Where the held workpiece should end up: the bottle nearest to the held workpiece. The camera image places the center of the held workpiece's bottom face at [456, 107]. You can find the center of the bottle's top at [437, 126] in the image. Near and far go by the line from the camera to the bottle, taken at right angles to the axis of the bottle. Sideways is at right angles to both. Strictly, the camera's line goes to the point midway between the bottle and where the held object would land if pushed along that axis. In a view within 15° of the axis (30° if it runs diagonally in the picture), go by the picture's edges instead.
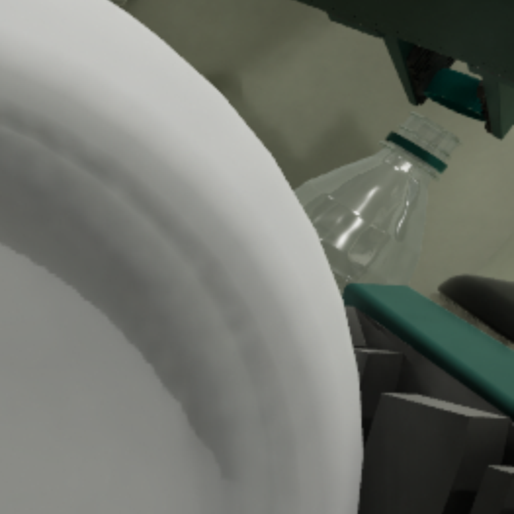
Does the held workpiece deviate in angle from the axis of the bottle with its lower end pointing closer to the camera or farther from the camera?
Closer

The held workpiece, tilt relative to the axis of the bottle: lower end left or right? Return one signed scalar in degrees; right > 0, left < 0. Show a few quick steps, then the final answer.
Lower end at [456, 107]
10 mm back along its center line: [470, 86]
If it were straight, that would be at [472, 87]
The difference has a component of 2.7 px left
At about 2.29 px/mm, that's 2.7 / 2.29 = 1.2 mm
Its top leans asin(1.2 / 10) = 7° that way, so its lower end points right
Final answer: 7
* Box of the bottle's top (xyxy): [410, 110, 464, 143]
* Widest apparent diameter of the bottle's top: 63 px
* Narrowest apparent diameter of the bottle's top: 5 px
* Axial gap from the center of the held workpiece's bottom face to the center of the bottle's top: 11.1 mm
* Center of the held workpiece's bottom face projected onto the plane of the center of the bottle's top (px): [439, 129]
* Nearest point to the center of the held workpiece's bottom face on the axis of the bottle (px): [454, 105]
